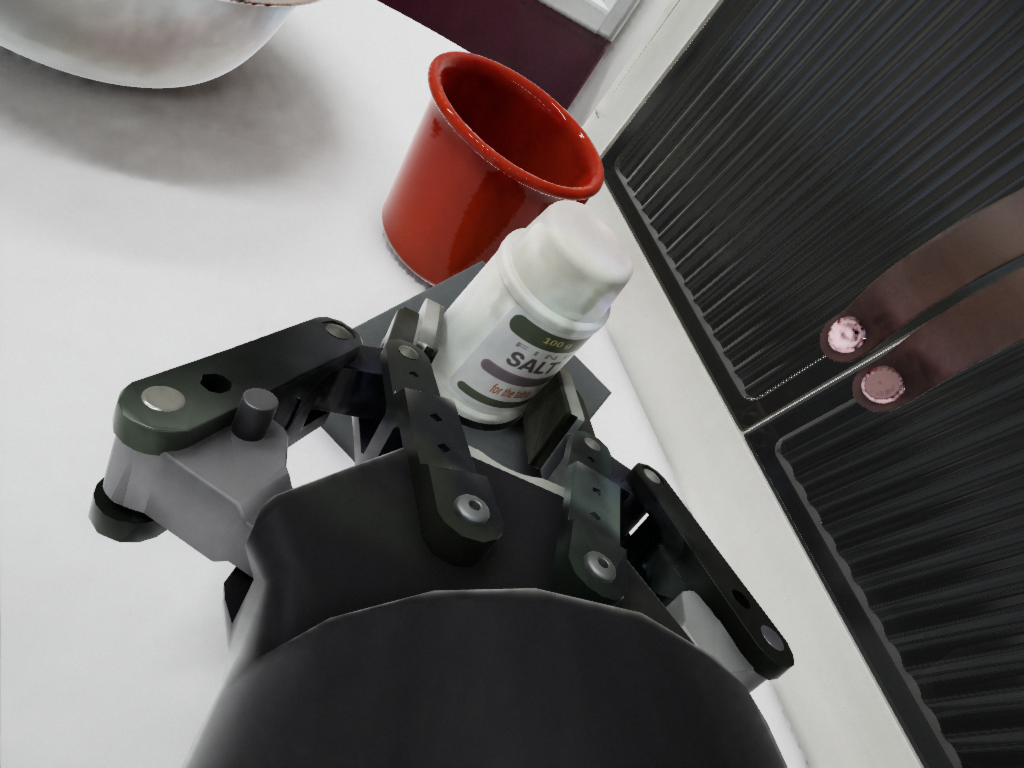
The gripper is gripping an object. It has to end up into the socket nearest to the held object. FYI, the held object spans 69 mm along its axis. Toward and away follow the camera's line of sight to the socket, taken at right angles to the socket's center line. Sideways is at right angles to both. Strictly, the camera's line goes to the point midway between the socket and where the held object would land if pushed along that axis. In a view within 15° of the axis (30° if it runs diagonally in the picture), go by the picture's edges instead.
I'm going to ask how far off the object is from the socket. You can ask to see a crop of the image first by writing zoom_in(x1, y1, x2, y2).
zoom_in(340, 130, 650, 440)
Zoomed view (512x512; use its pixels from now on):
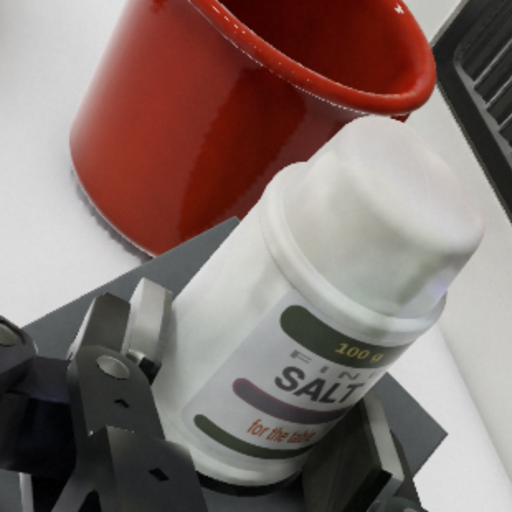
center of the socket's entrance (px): (221, 404)
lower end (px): (224, 396)
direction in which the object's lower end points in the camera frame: [-0.51, 0.52, 0.68]
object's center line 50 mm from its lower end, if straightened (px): (355, 240)
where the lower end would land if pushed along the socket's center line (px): (219, 402)

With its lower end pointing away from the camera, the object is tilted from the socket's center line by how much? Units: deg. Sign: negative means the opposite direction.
0

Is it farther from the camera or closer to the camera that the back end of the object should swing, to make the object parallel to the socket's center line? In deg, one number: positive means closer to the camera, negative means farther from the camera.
0
